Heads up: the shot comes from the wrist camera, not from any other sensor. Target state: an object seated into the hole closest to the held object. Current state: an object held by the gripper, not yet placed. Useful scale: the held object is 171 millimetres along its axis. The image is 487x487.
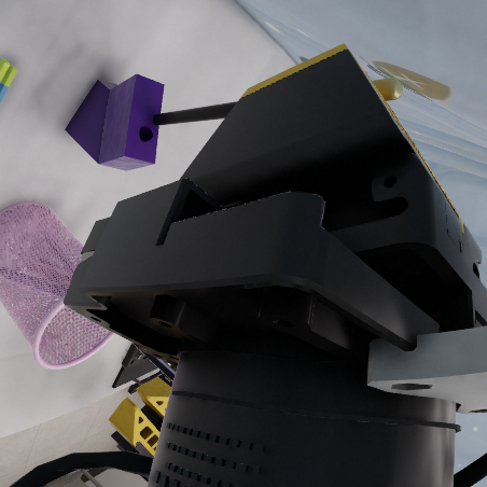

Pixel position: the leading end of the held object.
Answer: (157, 120)
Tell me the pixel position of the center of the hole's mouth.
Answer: (145, 134)
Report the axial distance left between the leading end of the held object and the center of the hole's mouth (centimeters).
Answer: 0.37
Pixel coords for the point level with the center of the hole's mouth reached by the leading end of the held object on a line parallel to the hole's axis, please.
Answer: (154, 121)
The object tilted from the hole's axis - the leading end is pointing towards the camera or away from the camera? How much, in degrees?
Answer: 10° away
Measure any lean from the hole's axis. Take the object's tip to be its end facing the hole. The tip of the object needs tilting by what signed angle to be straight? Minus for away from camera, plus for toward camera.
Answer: +10°
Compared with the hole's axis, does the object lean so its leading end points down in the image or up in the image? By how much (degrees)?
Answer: 6° up
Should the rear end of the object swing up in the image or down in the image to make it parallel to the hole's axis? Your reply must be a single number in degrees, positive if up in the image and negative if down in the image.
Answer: 6
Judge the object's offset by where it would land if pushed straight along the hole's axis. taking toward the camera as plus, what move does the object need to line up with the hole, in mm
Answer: +9.6 mm
